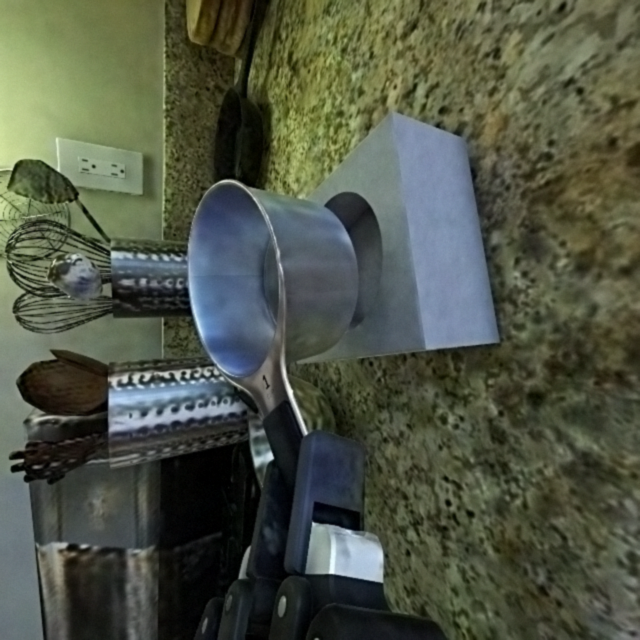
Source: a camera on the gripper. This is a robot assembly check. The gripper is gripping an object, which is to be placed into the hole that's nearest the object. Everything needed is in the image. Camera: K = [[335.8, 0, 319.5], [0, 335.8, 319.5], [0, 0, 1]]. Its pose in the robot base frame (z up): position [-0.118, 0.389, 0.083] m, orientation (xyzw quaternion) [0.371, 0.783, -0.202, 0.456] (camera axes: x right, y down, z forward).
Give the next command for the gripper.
Swing the object's back end 3° up in the image and 12° farther from the camera, pivoting on its leading end. Move the object 10 mm up in the image and 14 mm farther from the camera. Then slide it straight in.
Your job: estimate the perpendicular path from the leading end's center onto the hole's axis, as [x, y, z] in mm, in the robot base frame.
[-1.4, -17.0, 0.0]
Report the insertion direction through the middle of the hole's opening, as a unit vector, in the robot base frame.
[0.00, 0.00, -1.00]
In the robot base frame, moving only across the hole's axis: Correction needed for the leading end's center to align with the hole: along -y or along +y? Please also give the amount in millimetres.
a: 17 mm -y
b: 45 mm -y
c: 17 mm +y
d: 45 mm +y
a
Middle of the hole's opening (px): (336, 264)
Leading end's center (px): (304, 280)
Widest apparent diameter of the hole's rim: 142 px
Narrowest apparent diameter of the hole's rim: 77 px
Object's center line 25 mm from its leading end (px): (264, 282)
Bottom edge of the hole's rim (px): (332, 332)
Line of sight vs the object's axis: 51°
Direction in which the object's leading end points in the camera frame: [0.74, -0.11, 0.66]
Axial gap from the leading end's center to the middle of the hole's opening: 29 mm
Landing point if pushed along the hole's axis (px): (348, 282)
